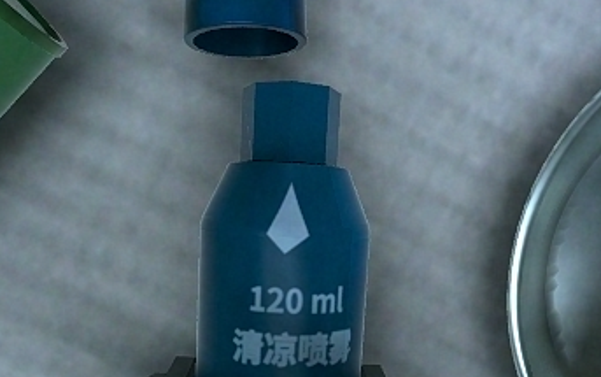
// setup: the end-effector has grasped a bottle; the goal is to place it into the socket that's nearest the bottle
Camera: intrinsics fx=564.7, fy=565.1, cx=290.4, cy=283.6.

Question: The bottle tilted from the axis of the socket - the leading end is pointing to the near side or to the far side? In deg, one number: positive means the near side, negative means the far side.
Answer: 0.4
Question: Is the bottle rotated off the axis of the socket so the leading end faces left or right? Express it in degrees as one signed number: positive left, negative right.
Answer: -3.1
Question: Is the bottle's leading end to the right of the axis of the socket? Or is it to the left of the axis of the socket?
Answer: Right
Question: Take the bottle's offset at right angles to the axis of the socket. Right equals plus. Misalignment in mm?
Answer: 10.9 mm
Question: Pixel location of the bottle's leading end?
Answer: (292, 91)
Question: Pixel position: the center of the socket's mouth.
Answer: (245, 43)
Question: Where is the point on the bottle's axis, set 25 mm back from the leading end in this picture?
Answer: (286, 196)
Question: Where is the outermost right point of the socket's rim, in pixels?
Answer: (298, 43)
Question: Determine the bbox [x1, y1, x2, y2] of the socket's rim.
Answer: [193, 27, 297, 56]
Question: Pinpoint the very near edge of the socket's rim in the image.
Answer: (243, 26)
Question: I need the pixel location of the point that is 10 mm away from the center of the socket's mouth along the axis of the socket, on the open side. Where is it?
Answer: (246, 87)
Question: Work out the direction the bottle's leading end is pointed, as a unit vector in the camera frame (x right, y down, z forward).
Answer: [0.05, -0.99, -0.14]
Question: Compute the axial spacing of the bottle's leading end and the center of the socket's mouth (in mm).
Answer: 11.0
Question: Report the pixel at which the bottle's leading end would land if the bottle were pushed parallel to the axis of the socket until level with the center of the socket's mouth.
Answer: (291, 43)
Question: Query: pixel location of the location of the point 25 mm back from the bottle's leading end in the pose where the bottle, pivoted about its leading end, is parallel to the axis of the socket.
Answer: (292, 196)
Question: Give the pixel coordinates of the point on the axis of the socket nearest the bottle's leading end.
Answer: (246, 91)
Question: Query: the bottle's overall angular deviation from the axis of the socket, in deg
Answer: 3.1
